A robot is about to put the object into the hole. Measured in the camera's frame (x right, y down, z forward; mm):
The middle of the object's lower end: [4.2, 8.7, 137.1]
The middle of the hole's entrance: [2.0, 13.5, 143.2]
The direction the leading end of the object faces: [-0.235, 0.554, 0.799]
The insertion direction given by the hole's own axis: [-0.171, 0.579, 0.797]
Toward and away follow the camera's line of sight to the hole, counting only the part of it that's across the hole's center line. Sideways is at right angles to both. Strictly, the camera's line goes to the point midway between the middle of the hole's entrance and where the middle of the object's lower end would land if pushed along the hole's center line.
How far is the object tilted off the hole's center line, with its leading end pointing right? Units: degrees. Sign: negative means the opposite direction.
-3.9
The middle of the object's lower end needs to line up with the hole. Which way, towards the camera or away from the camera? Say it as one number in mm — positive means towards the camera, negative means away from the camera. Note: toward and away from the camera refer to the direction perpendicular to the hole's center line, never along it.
1
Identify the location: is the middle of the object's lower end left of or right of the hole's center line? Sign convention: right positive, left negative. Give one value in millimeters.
1
